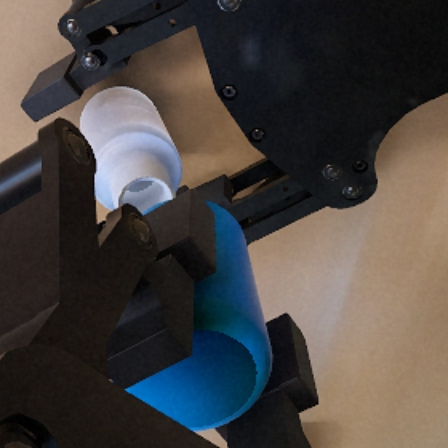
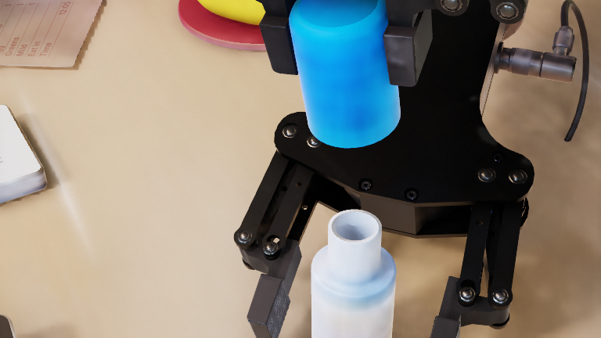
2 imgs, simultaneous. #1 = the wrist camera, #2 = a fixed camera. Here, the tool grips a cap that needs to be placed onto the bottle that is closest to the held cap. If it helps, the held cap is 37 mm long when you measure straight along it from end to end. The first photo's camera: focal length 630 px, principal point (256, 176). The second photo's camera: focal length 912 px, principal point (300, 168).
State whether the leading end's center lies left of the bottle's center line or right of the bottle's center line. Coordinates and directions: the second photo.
Left
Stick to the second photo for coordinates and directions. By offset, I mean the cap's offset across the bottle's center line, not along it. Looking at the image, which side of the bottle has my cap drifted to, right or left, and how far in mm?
Left, 1.2 mm
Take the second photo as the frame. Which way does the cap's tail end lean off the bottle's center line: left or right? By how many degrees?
Left, 7 degrees
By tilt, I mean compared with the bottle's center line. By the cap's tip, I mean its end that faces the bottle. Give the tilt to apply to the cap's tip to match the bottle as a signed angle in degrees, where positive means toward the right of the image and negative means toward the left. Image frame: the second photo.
-7°
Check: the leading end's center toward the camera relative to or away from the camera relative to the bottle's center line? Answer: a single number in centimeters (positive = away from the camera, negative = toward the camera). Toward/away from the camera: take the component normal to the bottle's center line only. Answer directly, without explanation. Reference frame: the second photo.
+0.62
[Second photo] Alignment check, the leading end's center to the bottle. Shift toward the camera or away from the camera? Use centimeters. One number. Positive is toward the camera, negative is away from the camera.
+0.62
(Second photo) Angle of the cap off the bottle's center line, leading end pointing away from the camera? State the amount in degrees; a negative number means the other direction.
+6
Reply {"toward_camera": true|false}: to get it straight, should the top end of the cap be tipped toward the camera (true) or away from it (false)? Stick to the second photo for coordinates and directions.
{"toward_camera": false}
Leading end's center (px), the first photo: (184, 253)
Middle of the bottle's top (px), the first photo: (145, 201)
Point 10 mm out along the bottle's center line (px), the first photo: (151, 219)
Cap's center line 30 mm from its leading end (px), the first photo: (191, 348)
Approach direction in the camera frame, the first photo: [-0.30, -0.42, 0.86]
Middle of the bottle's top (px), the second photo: (354, 226)
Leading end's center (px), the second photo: (353, 116)
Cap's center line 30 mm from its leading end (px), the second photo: (341, 28)
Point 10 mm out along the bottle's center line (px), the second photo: (355, 201)
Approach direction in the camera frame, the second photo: [0.01, 0.79, 0.62]
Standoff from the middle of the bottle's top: 3.57 cm
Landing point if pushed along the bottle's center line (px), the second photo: (351, 213)
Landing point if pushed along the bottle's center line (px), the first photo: (156, 180)
